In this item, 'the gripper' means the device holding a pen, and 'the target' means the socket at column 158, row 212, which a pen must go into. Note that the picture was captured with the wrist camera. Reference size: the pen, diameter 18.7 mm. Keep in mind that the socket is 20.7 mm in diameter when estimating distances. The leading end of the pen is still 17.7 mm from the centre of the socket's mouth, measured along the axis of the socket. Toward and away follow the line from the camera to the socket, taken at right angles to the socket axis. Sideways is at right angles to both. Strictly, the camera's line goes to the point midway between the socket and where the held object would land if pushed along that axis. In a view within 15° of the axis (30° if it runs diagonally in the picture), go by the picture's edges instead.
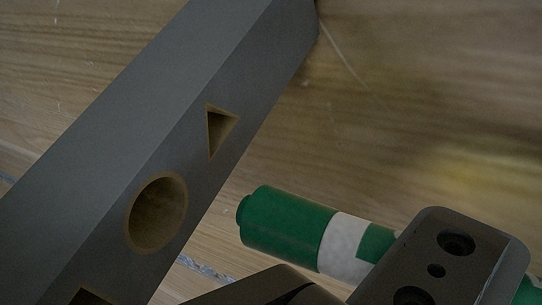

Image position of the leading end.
[245, 210]
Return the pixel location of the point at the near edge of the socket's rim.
[133, 204]
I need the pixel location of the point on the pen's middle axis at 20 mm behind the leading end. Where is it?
[305, 232]
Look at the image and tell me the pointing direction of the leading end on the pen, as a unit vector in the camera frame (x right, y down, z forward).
[-0.85, -0.23, 0.47]
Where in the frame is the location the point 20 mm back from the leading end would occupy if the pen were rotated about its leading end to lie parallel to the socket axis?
[306, 232]
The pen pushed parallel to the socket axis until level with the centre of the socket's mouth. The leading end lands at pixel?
[198, 193]
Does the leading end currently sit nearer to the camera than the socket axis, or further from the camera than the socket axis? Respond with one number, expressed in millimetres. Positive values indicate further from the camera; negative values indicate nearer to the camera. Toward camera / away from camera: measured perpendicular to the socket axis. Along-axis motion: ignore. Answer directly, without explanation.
13.9
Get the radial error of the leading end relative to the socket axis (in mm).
16.8
